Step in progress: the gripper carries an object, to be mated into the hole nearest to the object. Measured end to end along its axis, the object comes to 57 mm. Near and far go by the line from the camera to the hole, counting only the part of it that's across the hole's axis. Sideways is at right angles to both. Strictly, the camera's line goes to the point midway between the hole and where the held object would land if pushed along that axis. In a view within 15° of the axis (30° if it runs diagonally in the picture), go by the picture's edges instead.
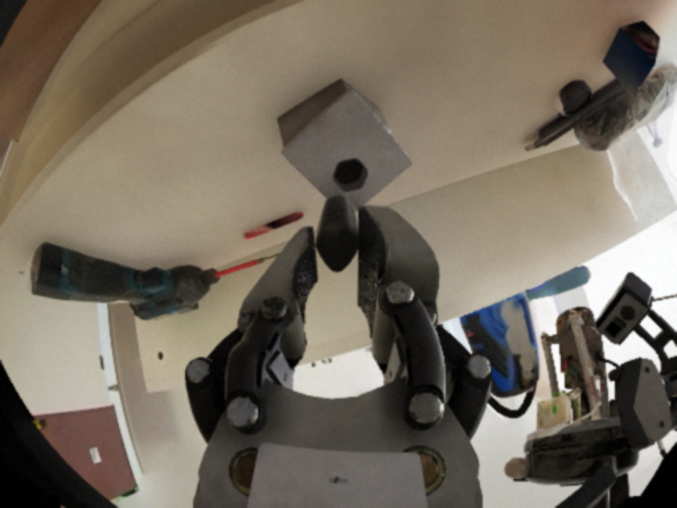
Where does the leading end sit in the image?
x=338, y=199
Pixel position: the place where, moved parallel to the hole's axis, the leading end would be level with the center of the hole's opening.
x=337, y=197
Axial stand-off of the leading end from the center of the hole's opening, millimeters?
Unclear from this far: roughly 0 to 16 mm. A closer look would help.
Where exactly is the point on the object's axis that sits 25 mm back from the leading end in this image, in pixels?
x=337, y=224
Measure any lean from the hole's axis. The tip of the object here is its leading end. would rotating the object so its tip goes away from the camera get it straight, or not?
yes
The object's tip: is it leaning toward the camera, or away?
toward
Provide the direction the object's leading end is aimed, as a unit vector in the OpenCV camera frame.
[0.01, -0.62, 0.78]
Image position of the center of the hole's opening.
x=350, y=175
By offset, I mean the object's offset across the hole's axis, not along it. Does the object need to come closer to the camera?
Yes.
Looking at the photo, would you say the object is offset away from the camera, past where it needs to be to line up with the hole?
Yes
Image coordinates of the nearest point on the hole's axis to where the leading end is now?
x=351, y=177
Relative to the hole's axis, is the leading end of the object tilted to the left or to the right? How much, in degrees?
Right, 8°
